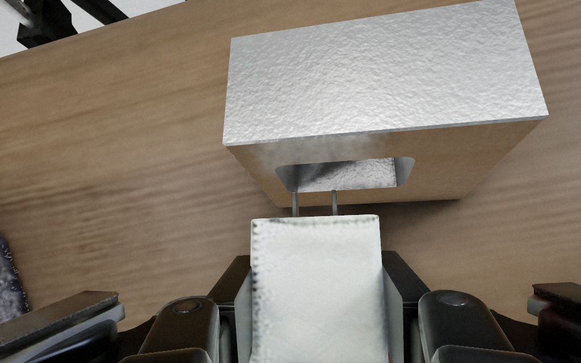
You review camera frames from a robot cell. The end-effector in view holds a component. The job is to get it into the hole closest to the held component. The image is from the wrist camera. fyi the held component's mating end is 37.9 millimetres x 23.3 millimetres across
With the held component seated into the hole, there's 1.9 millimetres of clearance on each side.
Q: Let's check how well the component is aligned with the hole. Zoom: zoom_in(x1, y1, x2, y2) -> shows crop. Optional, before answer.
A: zoom_in(130, 3, 490, 363)
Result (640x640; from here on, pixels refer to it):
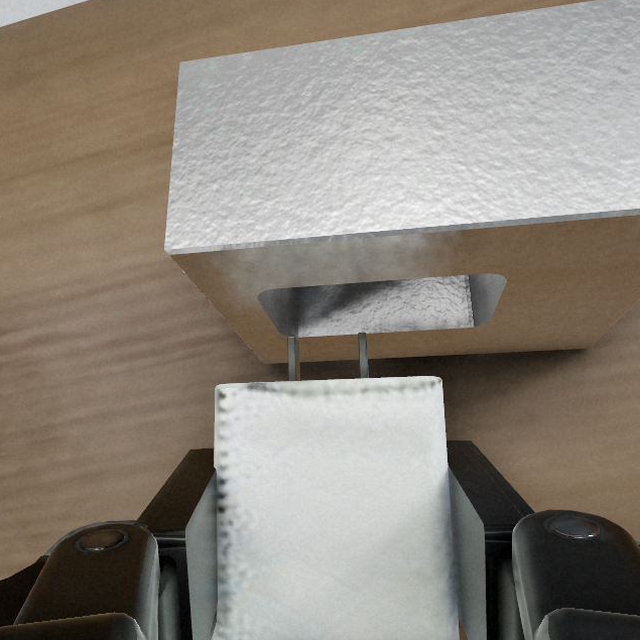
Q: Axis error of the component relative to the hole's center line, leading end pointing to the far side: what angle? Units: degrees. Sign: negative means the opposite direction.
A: -7.6
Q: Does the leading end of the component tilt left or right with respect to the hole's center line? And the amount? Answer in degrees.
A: left, 0.3°
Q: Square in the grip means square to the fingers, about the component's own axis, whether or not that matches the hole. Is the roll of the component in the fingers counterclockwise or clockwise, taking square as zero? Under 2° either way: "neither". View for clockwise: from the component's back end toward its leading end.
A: counterclockwise
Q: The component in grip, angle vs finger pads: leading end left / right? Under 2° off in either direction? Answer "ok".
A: ok
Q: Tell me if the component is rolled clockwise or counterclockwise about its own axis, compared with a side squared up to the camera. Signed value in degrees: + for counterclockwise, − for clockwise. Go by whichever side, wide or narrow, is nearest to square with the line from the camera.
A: 5.3
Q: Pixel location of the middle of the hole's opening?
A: (379, 310)
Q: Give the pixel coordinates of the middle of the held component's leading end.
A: (327, 336)
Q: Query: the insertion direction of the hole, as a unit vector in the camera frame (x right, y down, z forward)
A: [0.00, -0.94, 0.34]
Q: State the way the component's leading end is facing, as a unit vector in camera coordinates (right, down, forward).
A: [-0.02, -0.98, 0.21]
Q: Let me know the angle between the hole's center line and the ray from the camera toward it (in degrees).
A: 69.7°
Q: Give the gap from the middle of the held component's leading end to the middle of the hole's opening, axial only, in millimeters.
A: 4.9 mm
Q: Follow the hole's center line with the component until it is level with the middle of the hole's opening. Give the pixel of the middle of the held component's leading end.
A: (327, 311)
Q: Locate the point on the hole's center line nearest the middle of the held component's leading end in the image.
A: (380, 335)
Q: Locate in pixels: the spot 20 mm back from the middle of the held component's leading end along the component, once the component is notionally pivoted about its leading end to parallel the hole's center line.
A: (330, 447)
